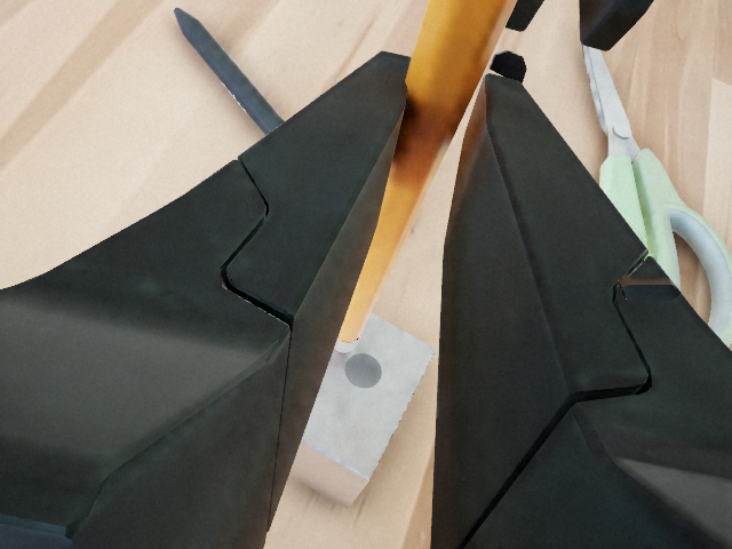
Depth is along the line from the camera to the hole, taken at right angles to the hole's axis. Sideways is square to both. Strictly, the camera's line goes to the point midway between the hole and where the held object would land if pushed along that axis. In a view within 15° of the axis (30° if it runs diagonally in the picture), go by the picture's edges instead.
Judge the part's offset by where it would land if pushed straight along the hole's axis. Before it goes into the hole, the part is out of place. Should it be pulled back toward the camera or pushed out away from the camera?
Pulled back
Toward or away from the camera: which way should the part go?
Toward the camera
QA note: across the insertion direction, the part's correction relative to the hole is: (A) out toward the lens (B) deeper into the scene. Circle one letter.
A
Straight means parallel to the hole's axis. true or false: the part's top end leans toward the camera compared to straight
true
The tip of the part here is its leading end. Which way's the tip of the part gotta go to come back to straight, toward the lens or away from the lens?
Toward
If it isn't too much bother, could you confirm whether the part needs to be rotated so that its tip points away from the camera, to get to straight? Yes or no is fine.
No
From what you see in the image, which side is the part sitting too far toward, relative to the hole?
The left
